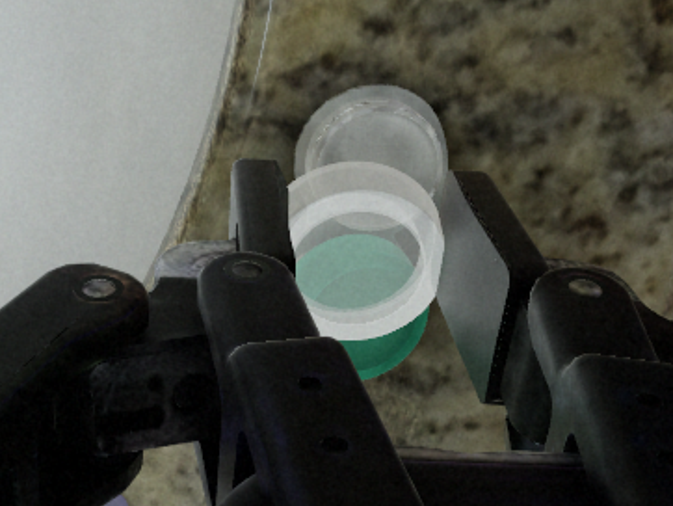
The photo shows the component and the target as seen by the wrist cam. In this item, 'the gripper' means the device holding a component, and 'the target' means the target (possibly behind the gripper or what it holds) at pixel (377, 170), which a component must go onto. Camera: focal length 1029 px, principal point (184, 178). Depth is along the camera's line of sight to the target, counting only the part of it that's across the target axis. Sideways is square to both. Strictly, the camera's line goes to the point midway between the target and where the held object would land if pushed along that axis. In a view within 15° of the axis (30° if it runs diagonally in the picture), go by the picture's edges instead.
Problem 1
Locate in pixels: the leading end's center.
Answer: (349, 242)
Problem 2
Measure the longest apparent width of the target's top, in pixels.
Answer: 136 px
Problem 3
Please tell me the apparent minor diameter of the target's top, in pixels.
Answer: 120 px
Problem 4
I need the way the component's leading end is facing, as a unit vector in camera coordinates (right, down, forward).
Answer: [0.01, -0.46, 0.89]
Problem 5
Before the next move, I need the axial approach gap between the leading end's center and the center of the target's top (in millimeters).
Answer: 28.7 mm
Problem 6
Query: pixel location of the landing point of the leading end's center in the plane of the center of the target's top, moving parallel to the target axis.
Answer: (316, 179)
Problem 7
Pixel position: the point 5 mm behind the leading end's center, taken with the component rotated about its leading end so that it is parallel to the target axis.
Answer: (356, 254)
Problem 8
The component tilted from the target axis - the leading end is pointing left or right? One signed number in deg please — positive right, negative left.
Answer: 7
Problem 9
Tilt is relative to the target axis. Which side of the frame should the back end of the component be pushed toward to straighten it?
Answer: Right
